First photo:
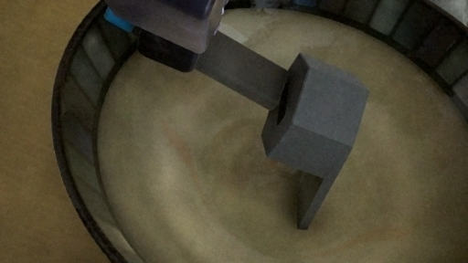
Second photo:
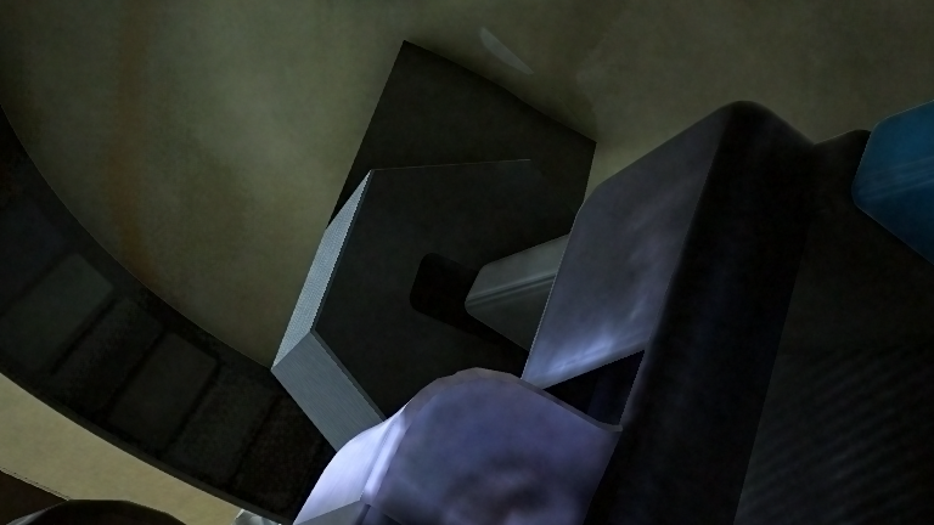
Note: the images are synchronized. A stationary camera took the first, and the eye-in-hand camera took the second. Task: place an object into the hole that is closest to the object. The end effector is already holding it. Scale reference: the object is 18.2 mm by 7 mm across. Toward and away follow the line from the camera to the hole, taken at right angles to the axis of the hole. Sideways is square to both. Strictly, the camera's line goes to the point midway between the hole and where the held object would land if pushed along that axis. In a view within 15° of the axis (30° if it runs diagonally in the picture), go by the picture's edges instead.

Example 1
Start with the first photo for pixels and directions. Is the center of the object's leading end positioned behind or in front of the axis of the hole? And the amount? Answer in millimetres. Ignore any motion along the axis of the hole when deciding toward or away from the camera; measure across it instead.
behind, 3.6 mm
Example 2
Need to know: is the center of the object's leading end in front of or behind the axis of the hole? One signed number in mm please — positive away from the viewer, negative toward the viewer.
3.6
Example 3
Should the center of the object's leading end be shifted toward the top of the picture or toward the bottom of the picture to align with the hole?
down
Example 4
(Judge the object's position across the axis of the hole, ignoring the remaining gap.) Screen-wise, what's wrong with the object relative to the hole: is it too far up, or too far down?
It's too far up on the screen.
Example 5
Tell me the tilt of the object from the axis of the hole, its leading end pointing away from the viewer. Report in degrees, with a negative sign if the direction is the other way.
0.8
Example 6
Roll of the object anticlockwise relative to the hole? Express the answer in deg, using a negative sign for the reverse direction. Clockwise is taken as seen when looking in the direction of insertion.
-7.3
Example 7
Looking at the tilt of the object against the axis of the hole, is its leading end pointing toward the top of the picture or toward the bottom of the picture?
down
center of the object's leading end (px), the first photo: (280, 91)
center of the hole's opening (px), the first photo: (283, 103)
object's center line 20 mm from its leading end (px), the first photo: (236, 66)
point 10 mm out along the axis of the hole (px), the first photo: (259, 94)
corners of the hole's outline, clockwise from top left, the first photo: (289, 80), (285, 115), (276, 127), (281, 92)
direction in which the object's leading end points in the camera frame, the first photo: [0.86, 0.47, 0.20]
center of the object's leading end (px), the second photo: (529, 323)
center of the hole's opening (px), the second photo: (485, 307)
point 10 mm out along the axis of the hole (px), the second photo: (519, 285)
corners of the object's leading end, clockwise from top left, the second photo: (481, 260), (598, 335), (576, 385), (456, 310)
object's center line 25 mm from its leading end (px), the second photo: (645, 298)
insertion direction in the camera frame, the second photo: [-0.36, 0.28, 0.89]
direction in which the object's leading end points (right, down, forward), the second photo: [-0.40, 0.16, 0.90]
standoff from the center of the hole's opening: 1.8 mm
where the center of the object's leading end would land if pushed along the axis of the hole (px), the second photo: (523, 326)
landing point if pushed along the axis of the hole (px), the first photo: (284, 93)
